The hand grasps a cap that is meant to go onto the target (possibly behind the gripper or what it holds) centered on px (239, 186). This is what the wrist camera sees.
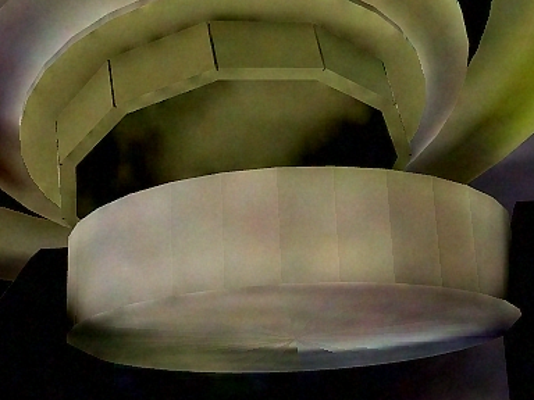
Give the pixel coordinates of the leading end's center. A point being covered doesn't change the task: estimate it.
(290, 250)
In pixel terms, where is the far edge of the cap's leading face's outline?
(301, 299)
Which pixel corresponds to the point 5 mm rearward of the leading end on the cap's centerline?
(293, 302)
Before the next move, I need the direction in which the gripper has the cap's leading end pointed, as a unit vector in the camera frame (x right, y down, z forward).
[-0.05, -0.97, 0.25]
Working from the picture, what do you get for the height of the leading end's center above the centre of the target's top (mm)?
7.9
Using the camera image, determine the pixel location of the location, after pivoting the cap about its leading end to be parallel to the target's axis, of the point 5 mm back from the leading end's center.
(300, 298)
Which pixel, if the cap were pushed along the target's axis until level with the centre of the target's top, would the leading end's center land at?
(275, 180)
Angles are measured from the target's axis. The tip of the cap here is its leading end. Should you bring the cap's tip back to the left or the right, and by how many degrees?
The left, 9°
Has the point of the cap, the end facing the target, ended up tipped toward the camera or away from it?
Toward the camera
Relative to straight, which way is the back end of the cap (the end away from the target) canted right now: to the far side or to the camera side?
Far side
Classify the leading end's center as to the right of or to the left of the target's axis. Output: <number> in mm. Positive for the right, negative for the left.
+3.5
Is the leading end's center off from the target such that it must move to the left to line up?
Yes
